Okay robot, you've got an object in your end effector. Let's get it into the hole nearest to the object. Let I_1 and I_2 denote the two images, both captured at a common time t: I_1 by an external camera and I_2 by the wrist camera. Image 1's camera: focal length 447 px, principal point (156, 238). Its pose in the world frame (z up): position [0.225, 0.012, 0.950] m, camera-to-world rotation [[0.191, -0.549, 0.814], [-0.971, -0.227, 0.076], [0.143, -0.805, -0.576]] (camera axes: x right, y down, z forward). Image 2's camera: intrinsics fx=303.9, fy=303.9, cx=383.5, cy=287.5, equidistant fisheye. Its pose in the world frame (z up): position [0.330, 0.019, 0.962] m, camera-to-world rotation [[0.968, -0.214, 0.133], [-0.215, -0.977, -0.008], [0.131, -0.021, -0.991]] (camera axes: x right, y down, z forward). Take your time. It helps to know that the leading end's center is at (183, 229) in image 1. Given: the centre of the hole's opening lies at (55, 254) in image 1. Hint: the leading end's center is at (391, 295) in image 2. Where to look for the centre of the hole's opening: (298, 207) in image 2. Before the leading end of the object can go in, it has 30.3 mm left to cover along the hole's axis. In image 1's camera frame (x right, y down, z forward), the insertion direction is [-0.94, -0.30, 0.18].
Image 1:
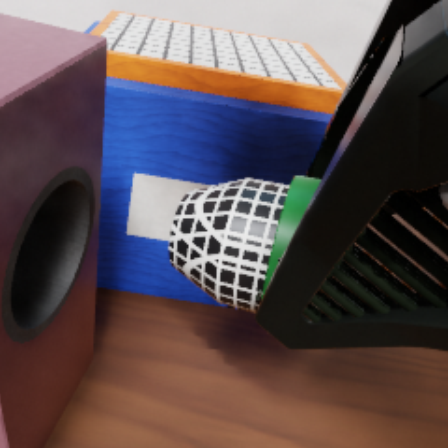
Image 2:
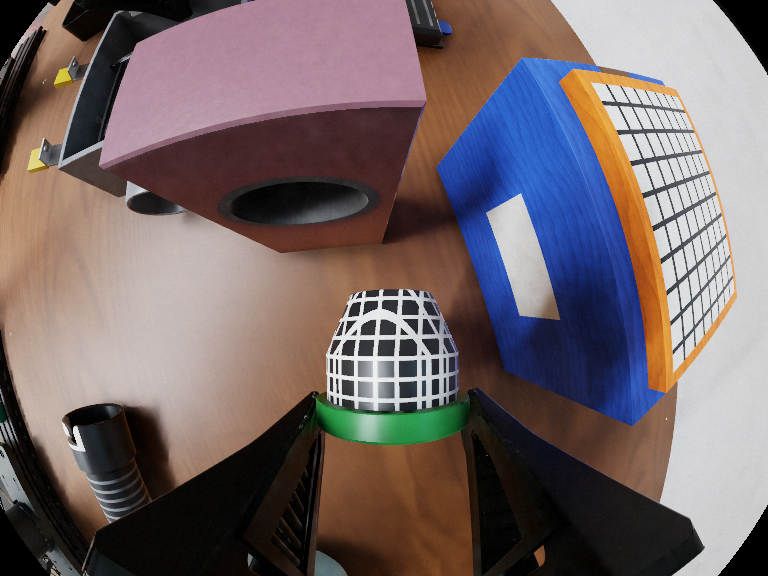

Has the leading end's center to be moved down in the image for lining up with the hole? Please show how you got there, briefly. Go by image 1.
Leading end at (183, 229), hole at (55, 254)
Gap along the axis ≈ 30.3 mm
Pushed straight in, it lands at (95, 202)
Its miss has a component of 62.2 px up in the image
Scale that way ≈ 3.25 px/mm
Offset = 62.2 / 3.25 = 19.1 mm
So: yes

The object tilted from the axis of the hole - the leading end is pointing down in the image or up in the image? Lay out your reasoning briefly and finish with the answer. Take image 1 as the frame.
Leading end at (183, 229)
30 mm back along its center line: (278, 251)
If it were straight, that would be at (276, 258)
The difference has a component of 5.9 px up in the image
At about 3.34 px/mm, that's 5.9 / 3.34 = 1.8 mm
Its back end leans asin(1.8 / 30) = 3° that way, so its leading end points down in the image
So: down

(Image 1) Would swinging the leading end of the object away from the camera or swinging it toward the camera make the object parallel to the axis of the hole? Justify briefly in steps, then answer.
If it were straight, the object would be seen about 82° from end-on
It's seen about 73° from end-on
Its back end leans 82 - 73 = 9° toward the camera, so its leading end points away from the camera
So: toward

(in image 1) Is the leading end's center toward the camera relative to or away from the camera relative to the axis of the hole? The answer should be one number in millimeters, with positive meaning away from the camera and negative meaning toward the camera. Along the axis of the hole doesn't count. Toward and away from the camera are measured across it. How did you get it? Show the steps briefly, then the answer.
Image 1: leading end at (183, 229), hole at (55, 254)
Image 2: leading end at (391, 295), hole at (298, 207)
Let g be the gap along the axis, d the offset away from image 1's camera, and s the offset downward in image 1
s ≈ -19.1 mm
In image 1 it looks 34.5 mm out along the axis: 0.93 g + 0.37 d + 0.03 s = 34.5
In image 2 it looks 25.8 mm across the axis (right is positive): 0.87 d - 0.5 s = 25.8
Solving: g = 30.3 mm, d = 18.7 mm
So: +18.7
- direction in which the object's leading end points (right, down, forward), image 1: [-0.91, -0.22, 0.34]
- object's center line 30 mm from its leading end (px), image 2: (392, 395)
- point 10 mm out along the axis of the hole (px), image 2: (300, 237)
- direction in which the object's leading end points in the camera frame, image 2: [-0.01, -0.99, 0.17]
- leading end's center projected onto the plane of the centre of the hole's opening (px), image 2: (382, 198)
